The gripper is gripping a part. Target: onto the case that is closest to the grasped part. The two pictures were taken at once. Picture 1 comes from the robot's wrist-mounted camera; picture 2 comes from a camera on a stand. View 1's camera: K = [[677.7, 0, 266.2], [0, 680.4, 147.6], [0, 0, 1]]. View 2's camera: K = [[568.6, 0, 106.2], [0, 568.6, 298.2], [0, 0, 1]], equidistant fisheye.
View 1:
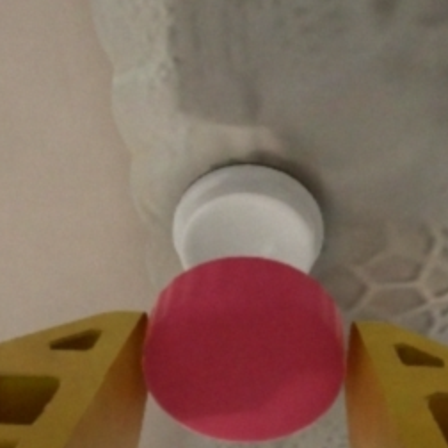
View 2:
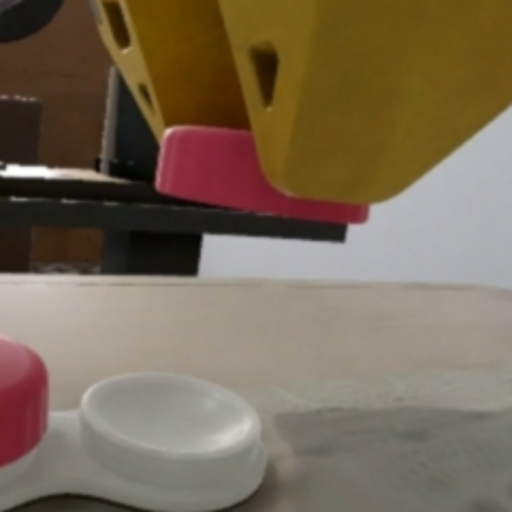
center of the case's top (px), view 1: x=246, y=251
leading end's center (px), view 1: x=246, y=333
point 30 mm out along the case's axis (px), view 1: x=238, y=371
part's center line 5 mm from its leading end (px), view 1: x=244, y=358
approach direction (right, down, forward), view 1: [0.01, -0.47, 0.88]
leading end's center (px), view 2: x=261, y=203
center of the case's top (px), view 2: x=172, y=408
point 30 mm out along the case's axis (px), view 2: x=202, y=198
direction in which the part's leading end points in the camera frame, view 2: [-0.10, 0.96, 0.27]
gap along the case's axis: 30.3 mm
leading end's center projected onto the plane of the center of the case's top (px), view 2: x=226, y=410
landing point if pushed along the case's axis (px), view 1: x=252, y=216
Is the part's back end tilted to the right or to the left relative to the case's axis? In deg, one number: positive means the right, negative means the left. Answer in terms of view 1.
0
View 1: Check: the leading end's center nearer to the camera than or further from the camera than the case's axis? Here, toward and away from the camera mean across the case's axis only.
nearer
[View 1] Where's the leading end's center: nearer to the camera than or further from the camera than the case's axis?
nearer
